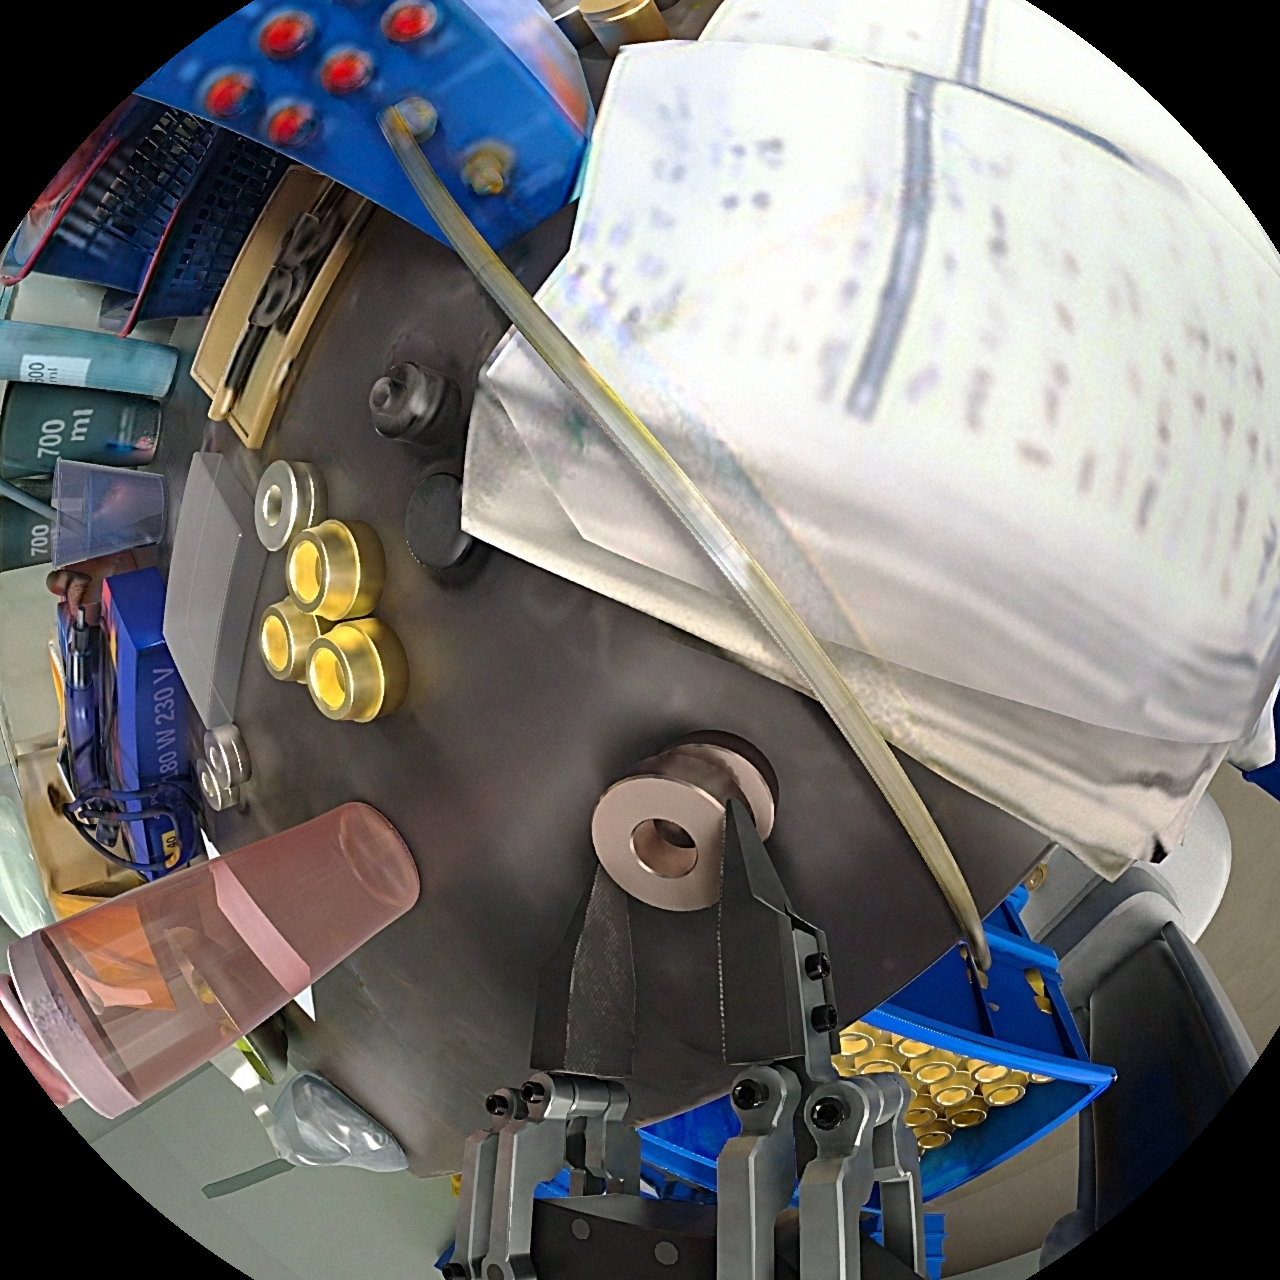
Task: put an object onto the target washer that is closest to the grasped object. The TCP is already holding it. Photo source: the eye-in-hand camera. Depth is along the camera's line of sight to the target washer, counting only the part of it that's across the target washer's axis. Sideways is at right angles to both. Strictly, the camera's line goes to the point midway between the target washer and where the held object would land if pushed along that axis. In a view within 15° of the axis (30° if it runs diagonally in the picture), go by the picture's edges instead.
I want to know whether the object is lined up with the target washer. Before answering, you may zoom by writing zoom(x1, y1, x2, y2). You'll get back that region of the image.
zoom(550, 580, 870, 900)
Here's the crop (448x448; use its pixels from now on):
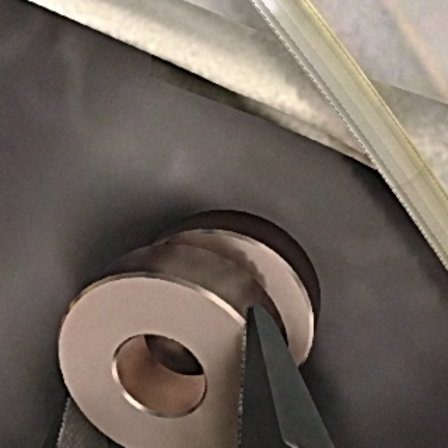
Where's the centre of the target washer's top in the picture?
(213, 323)
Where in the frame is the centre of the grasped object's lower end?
(184, 339)
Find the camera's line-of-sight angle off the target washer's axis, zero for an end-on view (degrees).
31
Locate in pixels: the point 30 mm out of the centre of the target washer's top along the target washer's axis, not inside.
(167, 403)
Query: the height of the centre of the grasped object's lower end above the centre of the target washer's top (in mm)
10
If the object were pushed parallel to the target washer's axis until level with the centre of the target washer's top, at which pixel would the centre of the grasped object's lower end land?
(199, 315)
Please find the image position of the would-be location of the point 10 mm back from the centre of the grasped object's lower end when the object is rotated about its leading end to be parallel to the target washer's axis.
(168, 365)
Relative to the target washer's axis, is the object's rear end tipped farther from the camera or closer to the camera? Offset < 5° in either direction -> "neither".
neither
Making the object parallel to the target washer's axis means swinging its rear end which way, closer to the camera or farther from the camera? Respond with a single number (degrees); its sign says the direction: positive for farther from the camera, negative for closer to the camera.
-3
